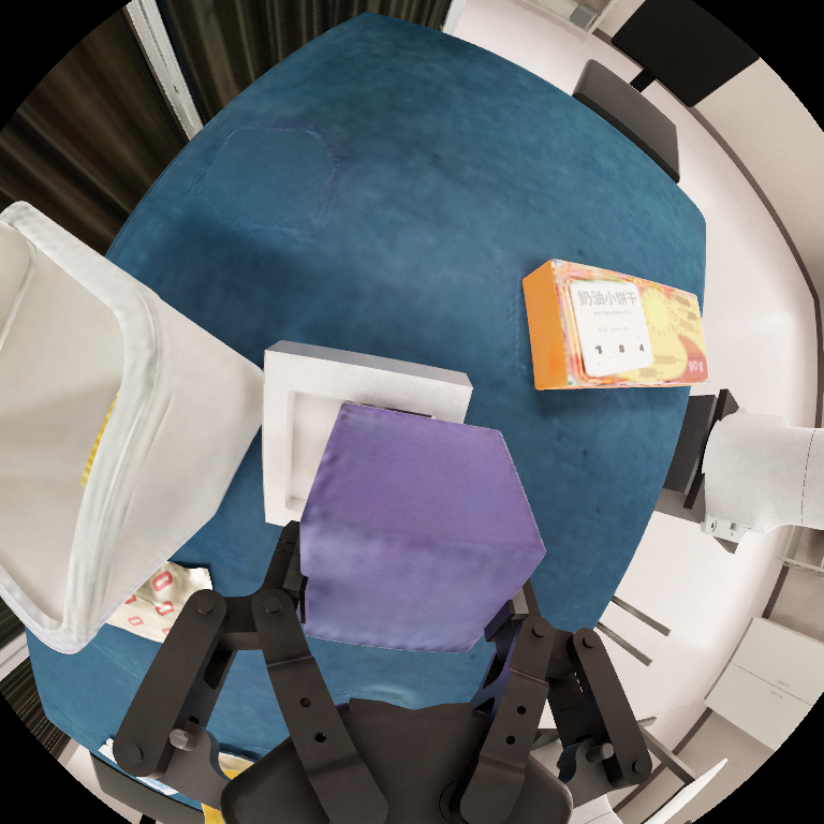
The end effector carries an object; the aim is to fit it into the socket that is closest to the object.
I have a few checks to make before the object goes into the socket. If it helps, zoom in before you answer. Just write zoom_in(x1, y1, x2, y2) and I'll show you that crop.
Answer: zoom_in(140, 300, 610, 770)
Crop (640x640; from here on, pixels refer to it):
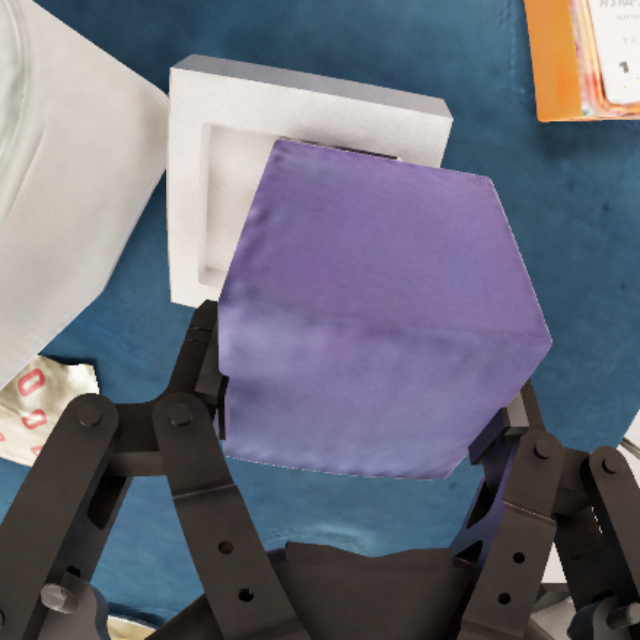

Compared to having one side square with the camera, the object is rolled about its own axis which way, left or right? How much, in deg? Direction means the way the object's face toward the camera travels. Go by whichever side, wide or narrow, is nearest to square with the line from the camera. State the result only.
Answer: Right, 11°

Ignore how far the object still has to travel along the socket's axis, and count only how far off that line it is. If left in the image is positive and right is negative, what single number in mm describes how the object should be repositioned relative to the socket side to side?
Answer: +28.2 mm

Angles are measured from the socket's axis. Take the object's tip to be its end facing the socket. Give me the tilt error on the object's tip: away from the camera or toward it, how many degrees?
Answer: Toward the camera, 4°

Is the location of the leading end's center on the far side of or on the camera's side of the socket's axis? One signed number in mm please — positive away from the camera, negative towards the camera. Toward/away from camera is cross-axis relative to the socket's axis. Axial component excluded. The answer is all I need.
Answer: -5.2

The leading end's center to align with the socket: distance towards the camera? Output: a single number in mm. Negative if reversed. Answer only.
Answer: -5.2
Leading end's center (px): (364, 245)
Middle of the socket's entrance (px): (288, 228)
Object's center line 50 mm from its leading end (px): (362, 360)
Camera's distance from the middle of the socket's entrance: 17.7 cm
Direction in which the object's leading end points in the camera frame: [0.00, -0.47, 0.88]
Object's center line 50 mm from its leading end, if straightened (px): (364, 351)
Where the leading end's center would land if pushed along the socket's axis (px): (364, 227)
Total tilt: 4°
